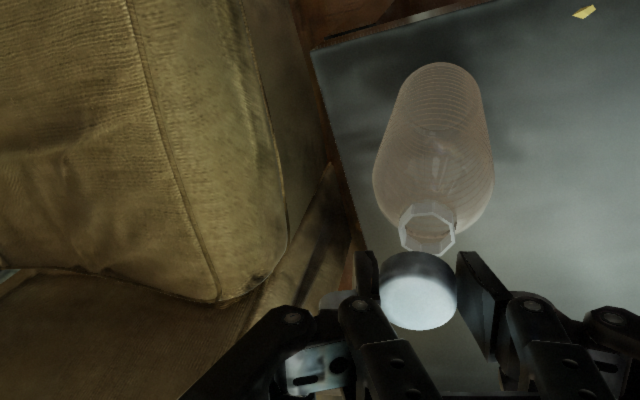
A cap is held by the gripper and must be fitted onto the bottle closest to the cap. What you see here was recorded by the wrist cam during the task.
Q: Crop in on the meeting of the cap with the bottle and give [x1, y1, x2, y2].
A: [330, 160, 510, 340]
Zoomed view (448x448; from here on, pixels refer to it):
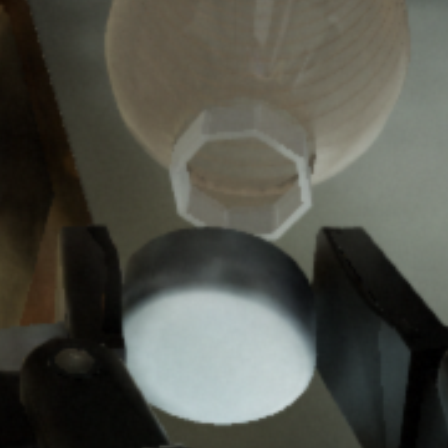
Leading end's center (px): (213, 298)
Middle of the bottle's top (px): (239, 188)
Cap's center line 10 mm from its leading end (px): (210, 345)
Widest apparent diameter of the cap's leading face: 198 px
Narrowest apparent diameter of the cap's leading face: 140 px
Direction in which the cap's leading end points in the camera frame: [0.23, -0.55, 0.80]
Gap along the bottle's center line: 26.0 mm
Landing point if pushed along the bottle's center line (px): (222, 203)
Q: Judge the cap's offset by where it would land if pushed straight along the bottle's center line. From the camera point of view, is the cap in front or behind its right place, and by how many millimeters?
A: Behind, 3.6 mm
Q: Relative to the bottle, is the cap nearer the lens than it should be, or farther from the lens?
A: Farther
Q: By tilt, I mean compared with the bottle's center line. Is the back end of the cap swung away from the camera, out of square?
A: Yes
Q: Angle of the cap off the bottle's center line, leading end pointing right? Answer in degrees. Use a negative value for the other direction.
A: -1
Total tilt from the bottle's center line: 4°
